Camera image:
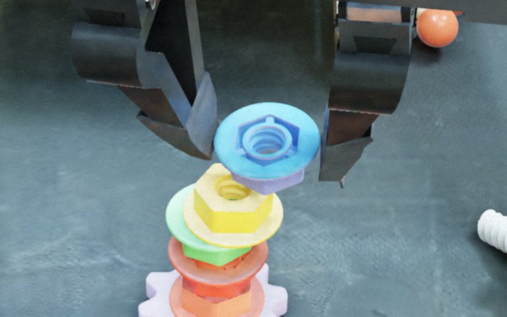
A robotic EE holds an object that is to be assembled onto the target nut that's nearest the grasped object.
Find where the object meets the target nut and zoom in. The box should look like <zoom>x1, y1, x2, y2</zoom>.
<zoom>180, 30, 410, 260</zoom>
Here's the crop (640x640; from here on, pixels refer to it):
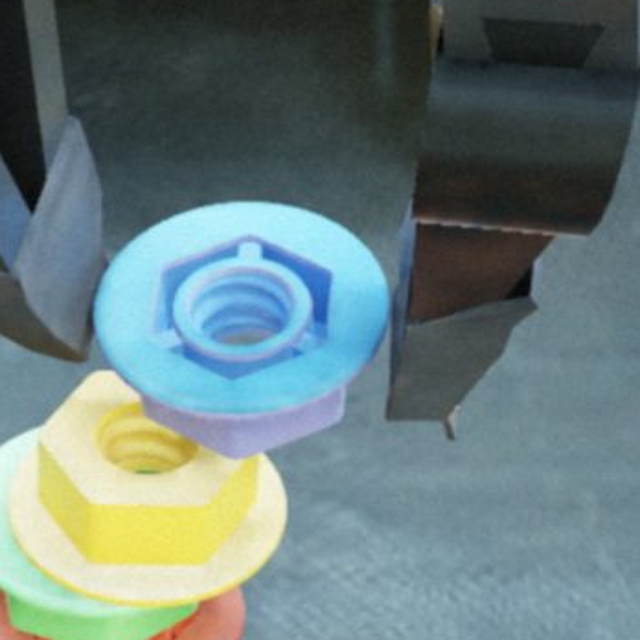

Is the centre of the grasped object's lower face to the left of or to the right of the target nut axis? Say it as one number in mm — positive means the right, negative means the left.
11

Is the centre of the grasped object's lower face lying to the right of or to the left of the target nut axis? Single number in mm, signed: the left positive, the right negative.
-11

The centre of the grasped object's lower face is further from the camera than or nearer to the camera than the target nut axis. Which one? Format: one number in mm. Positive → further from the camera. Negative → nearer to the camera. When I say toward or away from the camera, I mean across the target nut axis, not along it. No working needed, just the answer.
1

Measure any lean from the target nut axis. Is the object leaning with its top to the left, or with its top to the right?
Top to the left

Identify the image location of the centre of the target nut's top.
(148, 435)

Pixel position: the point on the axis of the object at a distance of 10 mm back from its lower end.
(242, 318)

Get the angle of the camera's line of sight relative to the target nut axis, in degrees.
47°

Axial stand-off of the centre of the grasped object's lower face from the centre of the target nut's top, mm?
9 mm

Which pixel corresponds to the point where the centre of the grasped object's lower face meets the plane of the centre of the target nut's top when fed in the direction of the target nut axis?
(243, 431)

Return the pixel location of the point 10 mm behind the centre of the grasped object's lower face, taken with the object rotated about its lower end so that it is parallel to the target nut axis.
(249, 312)
